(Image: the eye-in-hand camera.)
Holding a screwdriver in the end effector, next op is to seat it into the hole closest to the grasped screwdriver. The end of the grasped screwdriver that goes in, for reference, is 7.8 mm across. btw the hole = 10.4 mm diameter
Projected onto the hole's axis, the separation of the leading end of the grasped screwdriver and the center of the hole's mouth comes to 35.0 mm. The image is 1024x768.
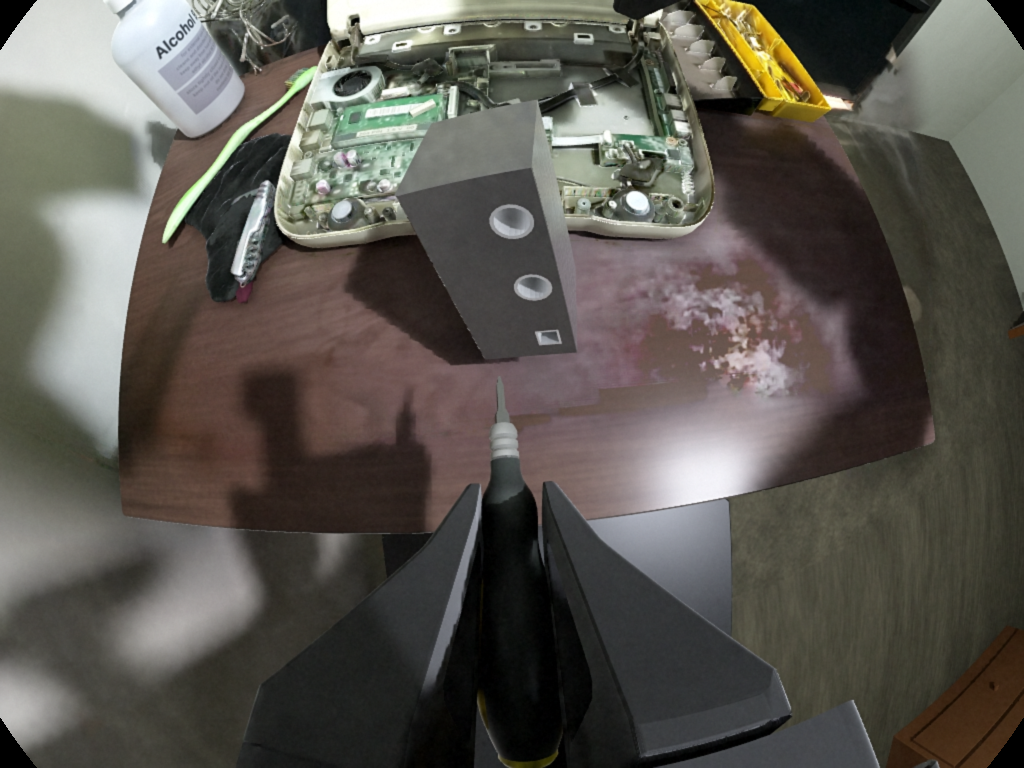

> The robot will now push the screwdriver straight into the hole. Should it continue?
No. Tilt the screwdriver's back end 8.8 deg left and 5.4 deg towards the camera, pivoting on its leading end. Move the screwdriver 0.80 cm right. Then push it straight in.
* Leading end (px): (499, 376)
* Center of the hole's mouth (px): (532, 287)
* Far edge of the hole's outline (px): (531, 298)
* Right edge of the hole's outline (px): (548, 289)
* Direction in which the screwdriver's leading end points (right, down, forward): [-0.07, -0.91, 0.41]
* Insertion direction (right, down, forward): [0.08, -0.86, 0.50]
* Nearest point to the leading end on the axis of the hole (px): (527, 377)
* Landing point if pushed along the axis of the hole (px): (508, 287)
